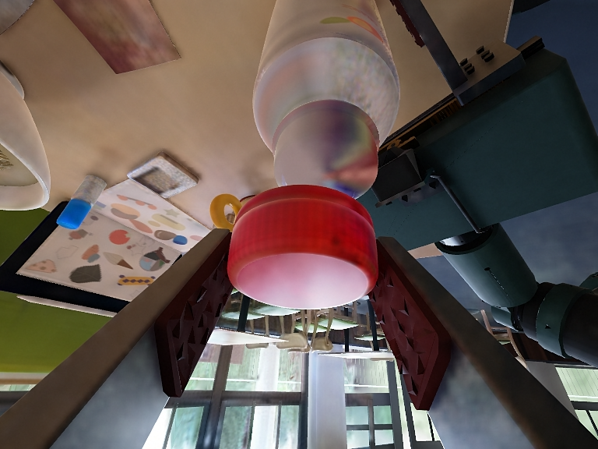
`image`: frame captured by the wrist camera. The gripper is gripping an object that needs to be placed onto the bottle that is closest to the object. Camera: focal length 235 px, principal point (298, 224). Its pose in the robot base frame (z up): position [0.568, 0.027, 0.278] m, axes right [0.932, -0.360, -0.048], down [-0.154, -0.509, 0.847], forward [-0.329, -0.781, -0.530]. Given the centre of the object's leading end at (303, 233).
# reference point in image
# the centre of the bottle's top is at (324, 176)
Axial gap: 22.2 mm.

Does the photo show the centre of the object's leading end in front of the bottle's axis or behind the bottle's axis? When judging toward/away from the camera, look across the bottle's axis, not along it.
Behind

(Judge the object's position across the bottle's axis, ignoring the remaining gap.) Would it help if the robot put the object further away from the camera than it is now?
No

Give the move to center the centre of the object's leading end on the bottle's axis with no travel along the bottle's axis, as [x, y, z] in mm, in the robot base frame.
[6.9, -0.6, 0.0]

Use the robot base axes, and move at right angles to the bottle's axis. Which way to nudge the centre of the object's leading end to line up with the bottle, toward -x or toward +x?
+x

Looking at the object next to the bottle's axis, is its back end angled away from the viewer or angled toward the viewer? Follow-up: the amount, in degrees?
Toward, 6°

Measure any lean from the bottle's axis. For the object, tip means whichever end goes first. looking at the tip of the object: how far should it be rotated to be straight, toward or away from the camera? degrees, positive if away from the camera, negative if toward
-6°

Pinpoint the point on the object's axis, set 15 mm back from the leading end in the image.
(301, 278)

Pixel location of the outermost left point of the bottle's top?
(273, 176)

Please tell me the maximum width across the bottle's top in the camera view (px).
104 px

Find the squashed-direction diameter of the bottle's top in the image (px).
74 px

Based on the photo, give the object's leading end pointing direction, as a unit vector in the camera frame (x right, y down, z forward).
[0.04, -0.79, 0.62]

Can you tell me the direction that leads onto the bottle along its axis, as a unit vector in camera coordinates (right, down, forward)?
[0.05, -0.85, 0.53]

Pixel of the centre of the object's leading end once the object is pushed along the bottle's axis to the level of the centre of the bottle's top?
(305, 179)
